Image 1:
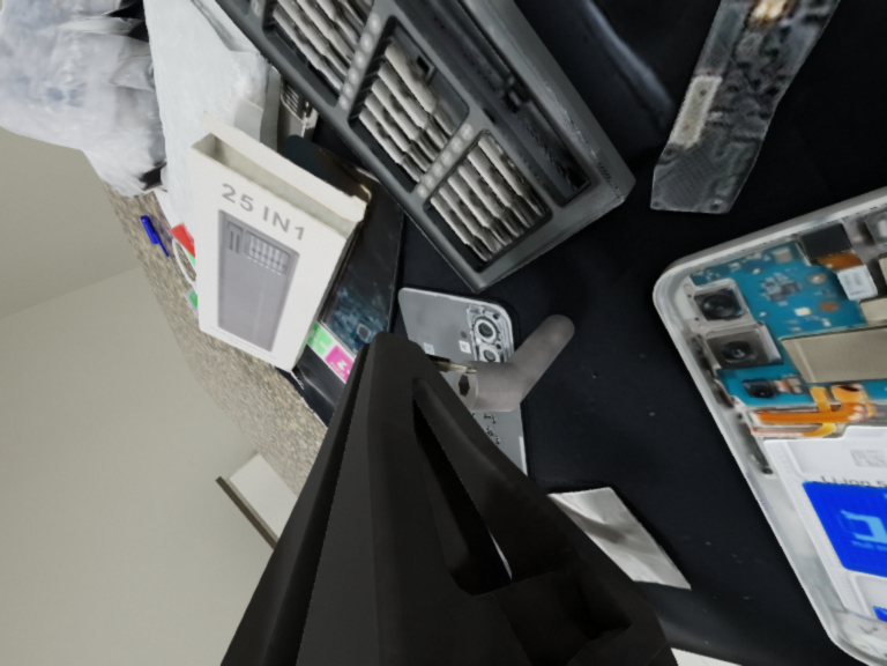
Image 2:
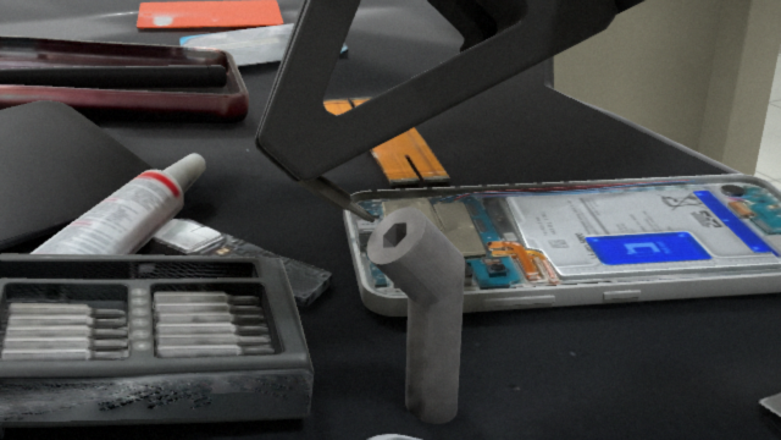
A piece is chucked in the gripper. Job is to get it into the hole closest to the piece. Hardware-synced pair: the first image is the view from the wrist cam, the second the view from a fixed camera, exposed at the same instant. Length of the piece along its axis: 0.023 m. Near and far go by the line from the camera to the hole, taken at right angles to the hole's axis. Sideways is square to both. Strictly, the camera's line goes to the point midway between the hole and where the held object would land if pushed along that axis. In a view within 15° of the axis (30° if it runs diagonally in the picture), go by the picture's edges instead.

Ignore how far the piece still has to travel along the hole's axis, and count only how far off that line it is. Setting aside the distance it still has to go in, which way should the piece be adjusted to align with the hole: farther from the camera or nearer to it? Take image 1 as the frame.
Farther
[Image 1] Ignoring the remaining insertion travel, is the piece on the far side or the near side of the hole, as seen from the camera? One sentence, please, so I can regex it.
It is on the near side.
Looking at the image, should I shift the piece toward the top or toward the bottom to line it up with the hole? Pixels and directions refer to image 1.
Shift it toward the bottom of the image.
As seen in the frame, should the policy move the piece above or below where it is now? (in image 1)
Below
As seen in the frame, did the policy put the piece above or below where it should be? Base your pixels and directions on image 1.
Above
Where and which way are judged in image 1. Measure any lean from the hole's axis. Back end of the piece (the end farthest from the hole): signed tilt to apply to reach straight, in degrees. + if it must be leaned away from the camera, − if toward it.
-4°
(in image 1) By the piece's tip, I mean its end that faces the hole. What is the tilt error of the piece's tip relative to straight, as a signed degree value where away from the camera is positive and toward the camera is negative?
-4°
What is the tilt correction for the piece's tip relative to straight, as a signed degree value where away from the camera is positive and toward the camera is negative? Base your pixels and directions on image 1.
+4°
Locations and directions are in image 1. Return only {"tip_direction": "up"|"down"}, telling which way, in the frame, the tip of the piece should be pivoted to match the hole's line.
{"tip_direction": "up"}
